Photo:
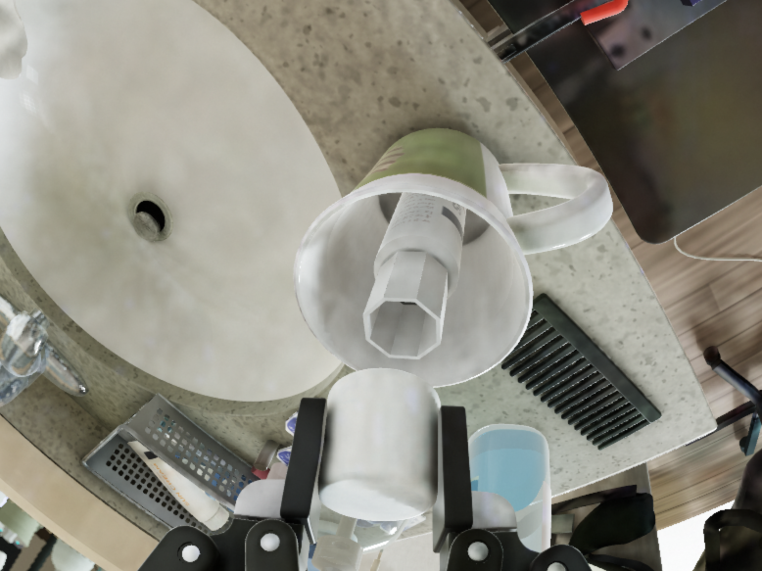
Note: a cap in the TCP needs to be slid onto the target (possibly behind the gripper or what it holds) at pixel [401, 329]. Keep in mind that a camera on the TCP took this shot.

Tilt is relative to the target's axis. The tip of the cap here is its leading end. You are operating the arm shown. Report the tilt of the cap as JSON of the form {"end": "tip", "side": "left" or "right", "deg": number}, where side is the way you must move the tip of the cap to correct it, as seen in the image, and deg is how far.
{"end": "tip", "side": "right", "deg": 8.2}

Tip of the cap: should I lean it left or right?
Right.

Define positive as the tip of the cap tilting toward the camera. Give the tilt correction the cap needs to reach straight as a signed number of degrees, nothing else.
-6.3

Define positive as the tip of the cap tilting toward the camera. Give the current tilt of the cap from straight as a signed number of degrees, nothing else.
6.3

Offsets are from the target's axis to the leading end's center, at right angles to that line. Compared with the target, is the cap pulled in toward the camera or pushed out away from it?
Pushed out

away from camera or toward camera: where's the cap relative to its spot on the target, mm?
away from camera, 3.9 mm
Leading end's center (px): (384, 399)
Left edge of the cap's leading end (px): (329, 392)
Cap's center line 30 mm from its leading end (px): (377, 487)
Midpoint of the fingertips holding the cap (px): (381, 417)
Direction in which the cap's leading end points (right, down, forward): [0.08, -0.66, 0.75]
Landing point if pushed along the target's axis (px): (399, 337)
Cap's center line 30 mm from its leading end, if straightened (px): (363, 479)
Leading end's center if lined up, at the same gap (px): (386, 391)
